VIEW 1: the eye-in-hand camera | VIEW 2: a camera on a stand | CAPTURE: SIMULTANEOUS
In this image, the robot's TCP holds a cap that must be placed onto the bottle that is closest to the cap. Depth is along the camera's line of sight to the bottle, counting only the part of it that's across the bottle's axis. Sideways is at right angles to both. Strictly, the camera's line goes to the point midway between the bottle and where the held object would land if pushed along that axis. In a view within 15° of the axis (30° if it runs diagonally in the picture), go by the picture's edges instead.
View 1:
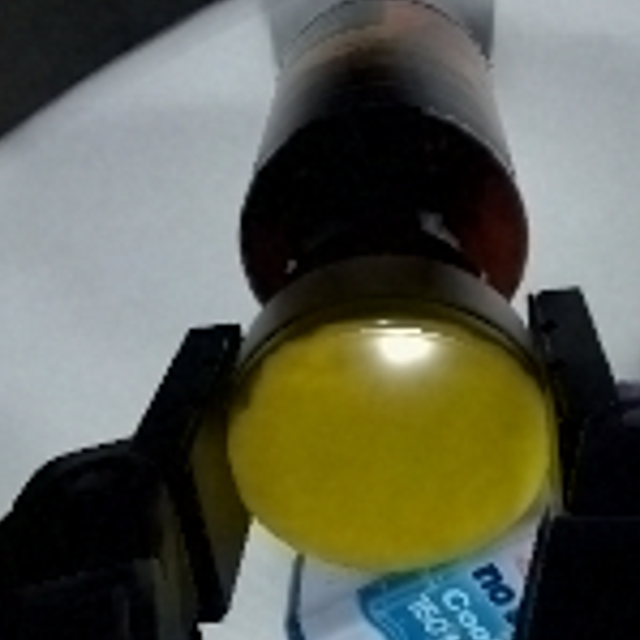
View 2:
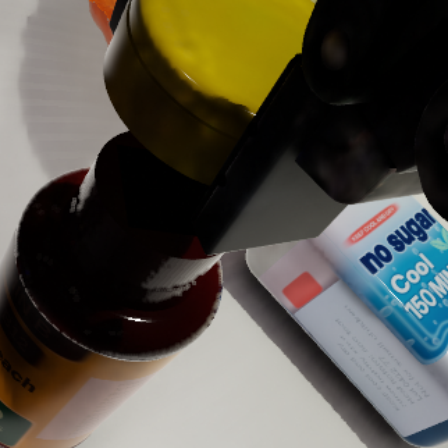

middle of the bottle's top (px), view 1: (385,320)
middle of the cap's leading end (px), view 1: (389,386)
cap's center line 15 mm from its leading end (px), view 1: (389,458)
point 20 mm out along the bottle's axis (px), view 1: (385,393)
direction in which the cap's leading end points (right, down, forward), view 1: [-0.06, -0.54, 0.84]
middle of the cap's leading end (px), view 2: (210,100)
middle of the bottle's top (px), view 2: (170,190)
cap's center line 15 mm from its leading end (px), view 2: (259,32)
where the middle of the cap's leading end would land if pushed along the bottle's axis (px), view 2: (150,186)
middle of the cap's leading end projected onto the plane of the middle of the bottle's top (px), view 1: (388,295)
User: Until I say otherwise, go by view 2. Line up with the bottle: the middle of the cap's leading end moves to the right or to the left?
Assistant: right
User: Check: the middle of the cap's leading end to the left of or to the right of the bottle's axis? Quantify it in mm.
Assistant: left, 4 mm
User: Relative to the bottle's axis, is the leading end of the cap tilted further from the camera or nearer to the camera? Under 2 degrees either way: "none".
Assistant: none
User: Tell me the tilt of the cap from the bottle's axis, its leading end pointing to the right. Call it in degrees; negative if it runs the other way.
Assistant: -1
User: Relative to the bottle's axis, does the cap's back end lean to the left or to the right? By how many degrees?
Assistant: right, 1 degree
